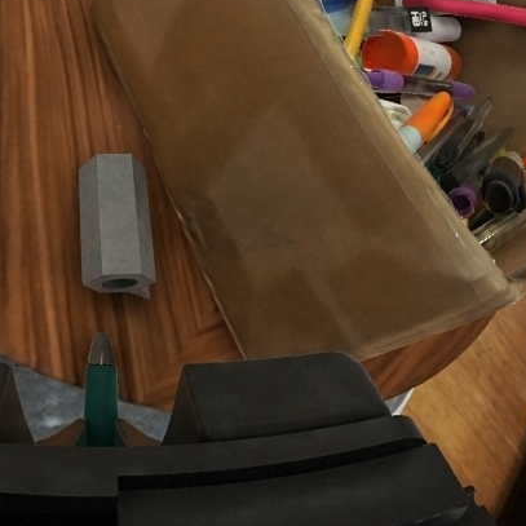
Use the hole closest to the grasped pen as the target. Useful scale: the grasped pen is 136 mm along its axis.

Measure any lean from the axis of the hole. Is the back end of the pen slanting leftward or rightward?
It slants leftward.
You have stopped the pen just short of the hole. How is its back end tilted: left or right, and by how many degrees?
Left, 3.9°
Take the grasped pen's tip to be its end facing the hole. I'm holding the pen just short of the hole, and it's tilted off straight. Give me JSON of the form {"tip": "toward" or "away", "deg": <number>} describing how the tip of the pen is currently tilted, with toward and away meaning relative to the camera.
{"tip": "toward", "deg": 8.5}
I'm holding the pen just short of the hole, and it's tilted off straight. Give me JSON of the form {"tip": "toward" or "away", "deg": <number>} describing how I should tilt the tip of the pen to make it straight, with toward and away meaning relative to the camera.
{"tip": "away", "deg": 8.5}
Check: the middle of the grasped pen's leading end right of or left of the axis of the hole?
left
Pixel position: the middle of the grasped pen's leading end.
x=101, y=332
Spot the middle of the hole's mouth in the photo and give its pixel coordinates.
x=119, y=283
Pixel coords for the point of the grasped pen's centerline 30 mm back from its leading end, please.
x=101, y=424
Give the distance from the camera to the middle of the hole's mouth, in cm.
16.3 cm
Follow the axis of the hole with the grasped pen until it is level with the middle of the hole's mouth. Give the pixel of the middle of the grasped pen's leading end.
x=99, y=287
